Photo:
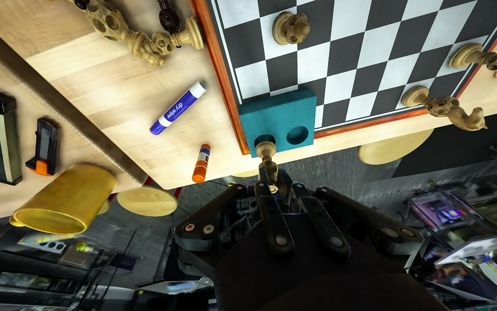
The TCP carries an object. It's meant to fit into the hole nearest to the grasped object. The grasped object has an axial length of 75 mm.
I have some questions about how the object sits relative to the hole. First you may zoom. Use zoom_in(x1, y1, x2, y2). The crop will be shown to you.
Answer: zoom_in(220, 100, 320, 200)
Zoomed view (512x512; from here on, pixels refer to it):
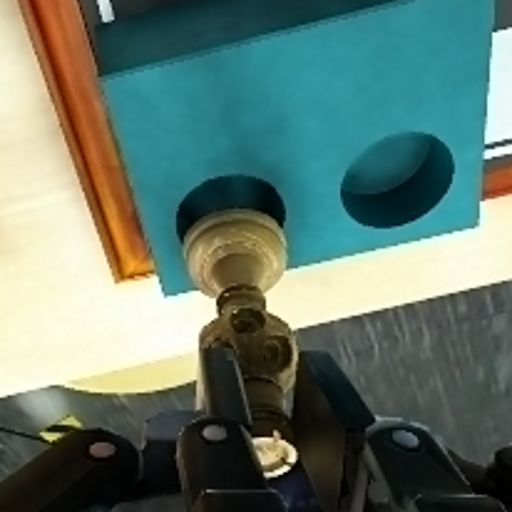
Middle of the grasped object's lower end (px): (233, 247)
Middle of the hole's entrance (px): (229, 221)
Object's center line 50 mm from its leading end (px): (250, 375)
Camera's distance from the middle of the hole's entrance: 22.5 cm
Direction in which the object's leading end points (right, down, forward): [0.00, -0.66, 0.75]
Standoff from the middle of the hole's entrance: 6.9 mm
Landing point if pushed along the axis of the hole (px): (229, 233)
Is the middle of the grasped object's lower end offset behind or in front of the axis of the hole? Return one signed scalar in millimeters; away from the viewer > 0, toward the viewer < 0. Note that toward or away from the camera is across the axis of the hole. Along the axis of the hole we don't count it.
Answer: 4.3
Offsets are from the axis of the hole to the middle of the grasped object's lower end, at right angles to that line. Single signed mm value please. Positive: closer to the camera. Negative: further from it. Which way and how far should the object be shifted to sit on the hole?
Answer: 4.3
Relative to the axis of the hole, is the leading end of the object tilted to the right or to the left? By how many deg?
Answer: Right, 4 deg
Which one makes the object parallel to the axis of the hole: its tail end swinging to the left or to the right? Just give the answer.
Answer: Right
